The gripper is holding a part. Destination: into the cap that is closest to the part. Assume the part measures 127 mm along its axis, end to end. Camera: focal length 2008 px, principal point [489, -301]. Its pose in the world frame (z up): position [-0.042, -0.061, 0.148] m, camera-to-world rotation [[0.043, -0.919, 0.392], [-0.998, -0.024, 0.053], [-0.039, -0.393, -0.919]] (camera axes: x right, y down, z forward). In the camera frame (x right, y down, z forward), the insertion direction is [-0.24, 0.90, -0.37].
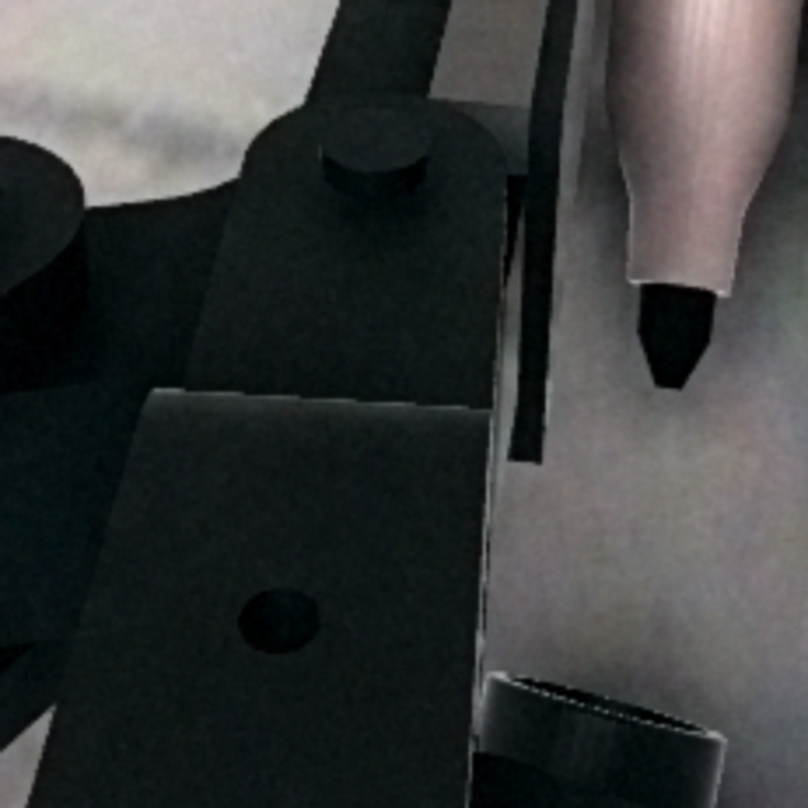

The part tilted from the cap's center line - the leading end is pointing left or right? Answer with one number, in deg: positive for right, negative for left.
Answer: +5.9
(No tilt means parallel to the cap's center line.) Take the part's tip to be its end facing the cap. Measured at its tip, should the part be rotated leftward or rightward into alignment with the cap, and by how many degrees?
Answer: Leftward, 5.9°
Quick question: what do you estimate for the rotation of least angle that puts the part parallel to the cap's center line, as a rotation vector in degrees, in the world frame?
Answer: [1, 3, -6]
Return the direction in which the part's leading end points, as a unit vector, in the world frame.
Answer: [-0.99, 0.09, -0.06]
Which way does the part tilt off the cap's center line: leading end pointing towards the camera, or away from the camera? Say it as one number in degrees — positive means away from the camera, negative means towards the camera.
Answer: +3.6
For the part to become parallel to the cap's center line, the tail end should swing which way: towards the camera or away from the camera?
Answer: away
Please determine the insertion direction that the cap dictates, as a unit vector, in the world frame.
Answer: [-0.98, 0.20, 0.00]
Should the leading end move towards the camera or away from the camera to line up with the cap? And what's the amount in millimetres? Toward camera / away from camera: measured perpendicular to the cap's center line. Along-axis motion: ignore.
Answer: Hard to tell from this view: somewhere between 5.0 mm away and 21.0 mm away. I'd look again from closer, or from another side.
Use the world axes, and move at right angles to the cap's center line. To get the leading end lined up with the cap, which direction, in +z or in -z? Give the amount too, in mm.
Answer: Unclear from this view: probably between 21.0 mm -z and 7.0 mm -z. A closer look or another angle would help.
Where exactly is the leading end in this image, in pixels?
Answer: [668, 388]
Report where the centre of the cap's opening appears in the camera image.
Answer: [605, 704]
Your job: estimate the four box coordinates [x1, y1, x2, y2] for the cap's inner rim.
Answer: [506, 676, 707, 733]
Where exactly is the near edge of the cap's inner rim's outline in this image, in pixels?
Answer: [604, 710]
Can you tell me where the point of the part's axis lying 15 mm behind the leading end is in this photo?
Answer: [693, 142]
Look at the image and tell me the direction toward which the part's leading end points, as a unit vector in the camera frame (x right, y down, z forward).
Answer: [-0.13, 0.93, -0.33]
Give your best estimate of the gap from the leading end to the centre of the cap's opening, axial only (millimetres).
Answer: 18.4
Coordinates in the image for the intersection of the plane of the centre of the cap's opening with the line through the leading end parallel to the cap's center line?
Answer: [603, 713]
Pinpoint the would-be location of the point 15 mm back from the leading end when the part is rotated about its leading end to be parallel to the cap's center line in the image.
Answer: [716, 149]
